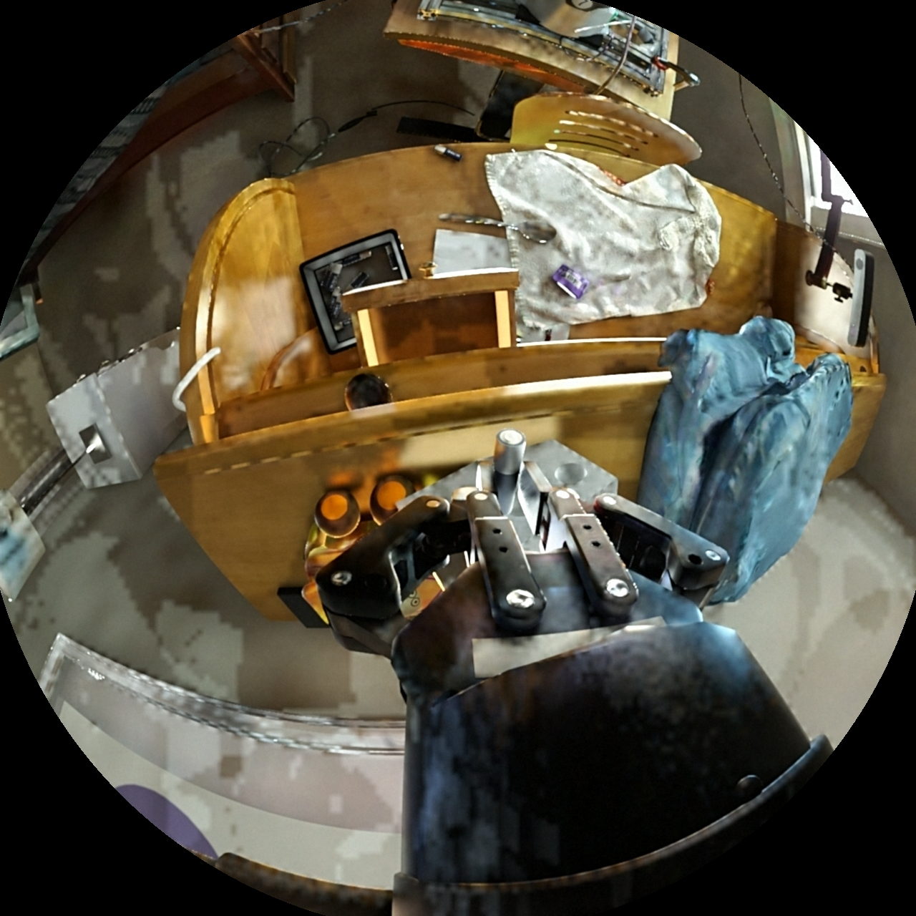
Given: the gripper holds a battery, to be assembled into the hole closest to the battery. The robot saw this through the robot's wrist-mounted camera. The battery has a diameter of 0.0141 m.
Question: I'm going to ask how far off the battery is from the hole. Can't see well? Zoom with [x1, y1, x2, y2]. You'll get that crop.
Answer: [440, 430, 580, 570]
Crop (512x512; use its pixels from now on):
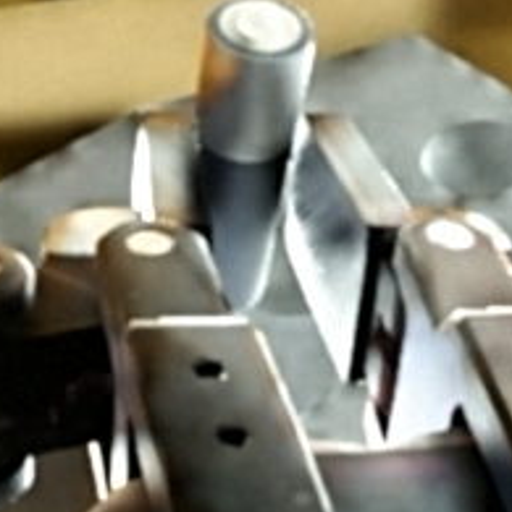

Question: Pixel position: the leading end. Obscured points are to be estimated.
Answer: (217, 281)

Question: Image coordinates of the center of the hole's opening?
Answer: (296, 270)

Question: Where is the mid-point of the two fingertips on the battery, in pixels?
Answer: (234, 178)

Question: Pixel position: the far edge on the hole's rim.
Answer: (286, 229)

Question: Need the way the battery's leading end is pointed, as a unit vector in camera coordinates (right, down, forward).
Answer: [-0.02, 0.76, 0.65]

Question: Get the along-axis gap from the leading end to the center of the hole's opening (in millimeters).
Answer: 4 mm

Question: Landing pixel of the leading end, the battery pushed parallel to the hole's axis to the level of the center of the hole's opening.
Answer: (222, 300)

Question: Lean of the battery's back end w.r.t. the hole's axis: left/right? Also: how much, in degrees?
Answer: Right, 15.5°

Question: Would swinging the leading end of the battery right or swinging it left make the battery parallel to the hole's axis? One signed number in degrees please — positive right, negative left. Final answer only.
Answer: 15.5

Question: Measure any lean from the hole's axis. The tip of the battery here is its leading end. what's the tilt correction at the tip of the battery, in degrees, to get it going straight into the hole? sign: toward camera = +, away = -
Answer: +6.4°

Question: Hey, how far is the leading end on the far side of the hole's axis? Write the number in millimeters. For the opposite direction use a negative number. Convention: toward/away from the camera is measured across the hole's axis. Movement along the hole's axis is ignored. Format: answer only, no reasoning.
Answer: -3

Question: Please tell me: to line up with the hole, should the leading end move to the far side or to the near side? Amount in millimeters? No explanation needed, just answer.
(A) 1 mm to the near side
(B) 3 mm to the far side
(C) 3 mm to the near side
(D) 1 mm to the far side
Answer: B

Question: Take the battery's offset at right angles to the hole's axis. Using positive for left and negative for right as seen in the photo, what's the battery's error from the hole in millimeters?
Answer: +12 mm
